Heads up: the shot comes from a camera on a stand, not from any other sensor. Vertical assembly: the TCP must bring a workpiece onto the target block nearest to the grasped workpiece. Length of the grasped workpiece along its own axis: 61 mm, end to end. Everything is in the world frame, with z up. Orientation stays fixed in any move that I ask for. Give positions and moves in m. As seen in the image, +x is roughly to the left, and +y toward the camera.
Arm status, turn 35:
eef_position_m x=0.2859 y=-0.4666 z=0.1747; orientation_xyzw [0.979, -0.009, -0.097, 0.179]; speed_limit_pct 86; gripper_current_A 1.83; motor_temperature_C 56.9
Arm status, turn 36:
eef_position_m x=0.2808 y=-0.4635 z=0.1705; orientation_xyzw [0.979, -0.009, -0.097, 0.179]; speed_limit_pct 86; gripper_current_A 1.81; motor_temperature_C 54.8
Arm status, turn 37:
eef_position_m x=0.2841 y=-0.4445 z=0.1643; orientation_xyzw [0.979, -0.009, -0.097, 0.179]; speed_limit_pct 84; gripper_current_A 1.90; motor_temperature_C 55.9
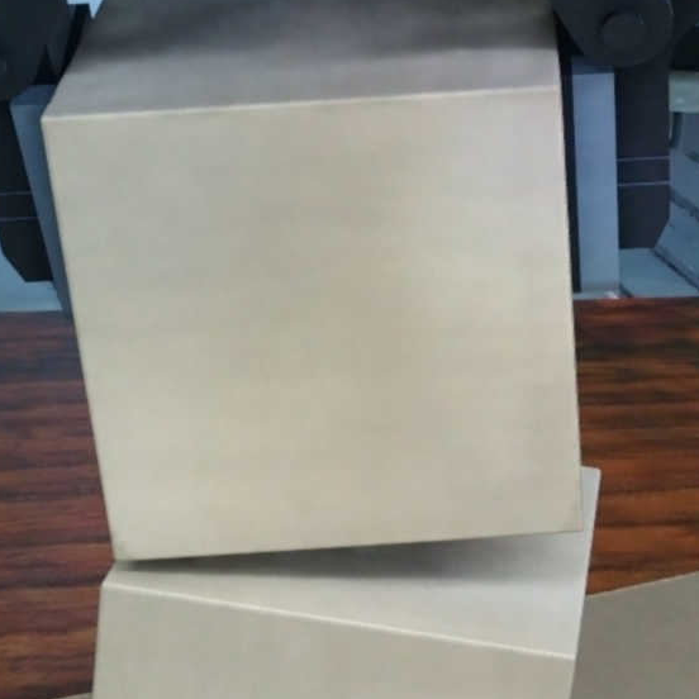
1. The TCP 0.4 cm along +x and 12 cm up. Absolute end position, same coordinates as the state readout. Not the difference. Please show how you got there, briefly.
Now at x=0.2841 y=-0.4445 z=0.1643
Move by x=0.0040 y=0.0000 z=0.1200
x: 0.2841 + 0.0040 = 0.2881
y: -0.4445 + 0.0000 = -0.4445
z: 0.1643 + 0.1200 = 0.2843
Answer: x=0.2881 y=-0.4445 z=0.2843
